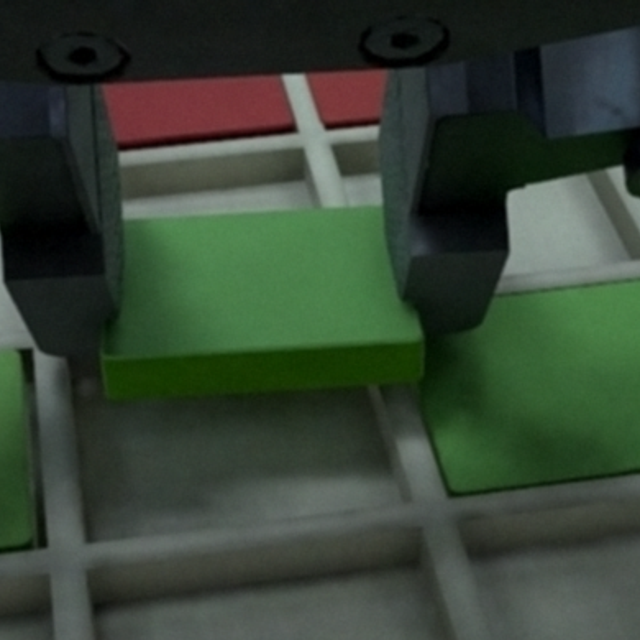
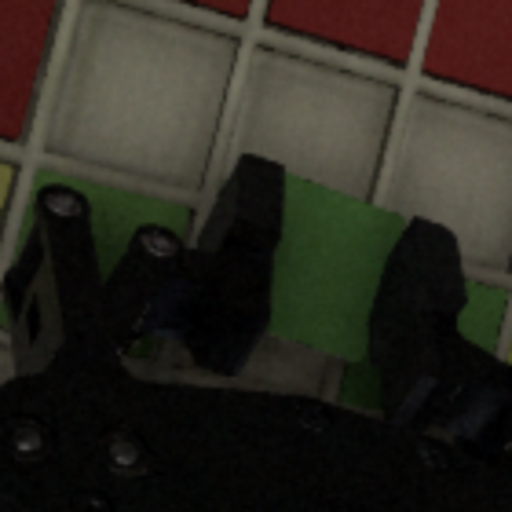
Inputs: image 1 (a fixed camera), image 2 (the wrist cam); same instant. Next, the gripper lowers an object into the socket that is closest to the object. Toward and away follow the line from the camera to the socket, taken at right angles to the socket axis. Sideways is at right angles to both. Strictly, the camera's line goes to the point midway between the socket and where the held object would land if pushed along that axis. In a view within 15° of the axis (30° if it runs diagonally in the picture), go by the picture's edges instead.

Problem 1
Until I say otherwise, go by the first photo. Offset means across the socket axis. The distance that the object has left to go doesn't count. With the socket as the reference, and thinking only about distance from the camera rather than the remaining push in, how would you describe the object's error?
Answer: Further from the camera than the target
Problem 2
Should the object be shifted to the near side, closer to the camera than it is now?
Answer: Yes
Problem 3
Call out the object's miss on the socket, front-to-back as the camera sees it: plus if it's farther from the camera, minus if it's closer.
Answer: +9.3 mm
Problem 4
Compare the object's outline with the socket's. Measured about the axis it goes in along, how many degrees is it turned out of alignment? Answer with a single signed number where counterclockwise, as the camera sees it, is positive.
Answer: -5.4 degrees
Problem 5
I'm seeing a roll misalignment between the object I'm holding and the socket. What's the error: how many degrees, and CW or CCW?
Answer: 5.4° CW
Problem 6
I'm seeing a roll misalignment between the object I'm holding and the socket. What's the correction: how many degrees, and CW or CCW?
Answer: 5.4° CCW
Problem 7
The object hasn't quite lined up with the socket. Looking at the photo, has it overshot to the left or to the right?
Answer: It has overshot to the right.
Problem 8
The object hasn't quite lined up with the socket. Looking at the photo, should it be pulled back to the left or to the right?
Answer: It should be pulled back to the left.
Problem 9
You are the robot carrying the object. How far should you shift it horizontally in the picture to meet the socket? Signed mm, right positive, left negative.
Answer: -3.3 mm
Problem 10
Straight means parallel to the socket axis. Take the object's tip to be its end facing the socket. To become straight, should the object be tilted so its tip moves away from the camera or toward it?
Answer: It should be tilted so its tip moves away from the camera.
